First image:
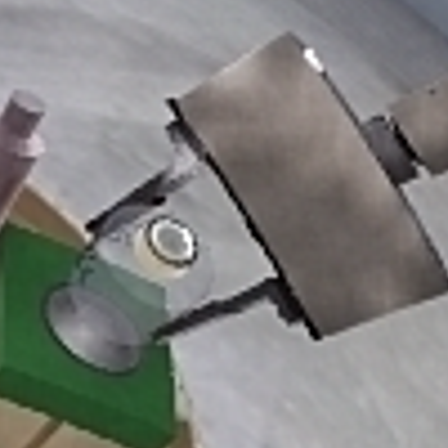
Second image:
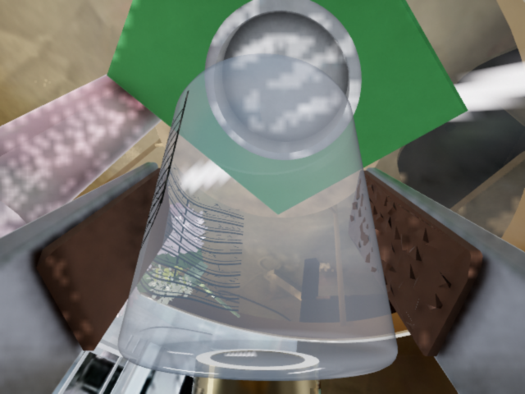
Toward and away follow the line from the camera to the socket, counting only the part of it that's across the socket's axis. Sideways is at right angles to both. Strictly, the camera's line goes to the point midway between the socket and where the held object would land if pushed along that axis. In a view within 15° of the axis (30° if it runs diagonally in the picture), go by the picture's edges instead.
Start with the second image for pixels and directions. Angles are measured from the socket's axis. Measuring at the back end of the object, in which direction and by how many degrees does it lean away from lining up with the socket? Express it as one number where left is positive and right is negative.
-17°
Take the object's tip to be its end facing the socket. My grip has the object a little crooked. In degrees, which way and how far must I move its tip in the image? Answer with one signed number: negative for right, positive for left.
-17°
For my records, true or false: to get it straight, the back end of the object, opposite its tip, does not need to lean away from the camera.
True
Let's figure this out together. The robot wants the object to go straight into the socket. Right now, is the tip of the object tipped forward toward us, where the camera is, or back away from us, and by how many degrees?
Forward toward us, 15 degrees.
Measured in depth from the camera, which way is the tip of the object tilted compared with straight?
Toward the camera
